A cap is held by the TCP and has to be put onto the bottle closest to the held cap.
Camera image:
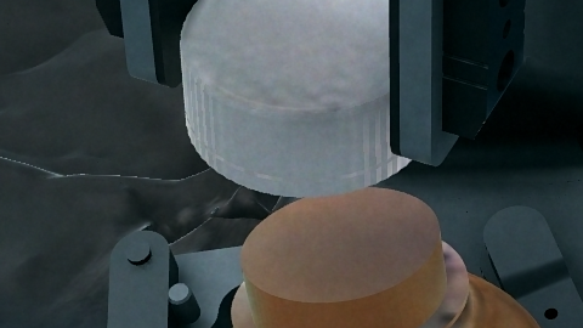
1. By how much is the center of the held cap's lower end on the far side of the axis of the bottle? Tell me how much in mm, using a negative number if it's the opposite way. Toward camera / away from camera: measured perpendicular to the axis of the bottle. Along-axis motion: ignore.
2.4
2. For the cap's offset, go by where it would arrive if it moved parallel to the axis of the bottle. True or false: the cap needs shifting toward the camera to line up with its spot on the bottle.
True
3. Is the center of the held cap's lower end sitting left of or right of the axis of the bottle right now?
left
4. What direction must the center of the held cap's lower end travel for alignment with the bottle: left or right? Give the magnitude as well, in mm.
right, 0.7 mm
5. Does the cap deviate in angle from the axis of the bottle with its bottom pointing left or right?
left
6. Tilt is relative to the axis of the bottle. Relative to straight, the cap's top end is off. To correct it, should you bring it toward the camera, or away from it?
away
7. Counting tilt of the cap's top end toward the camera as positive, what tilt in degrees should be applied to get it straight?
-10.5°
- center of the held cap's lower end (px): [310, 114]
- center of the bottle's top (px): [339, 243]
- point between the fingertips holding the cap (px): [306, 59]
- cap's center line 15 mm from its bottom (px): [307, 40]
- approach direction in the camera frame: [0.19, 0.83, 0.52]
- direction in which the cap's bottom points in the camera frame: [0.07, 0.74, 0.67]
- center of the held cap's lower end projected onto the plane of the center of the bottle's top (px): [333, 235]
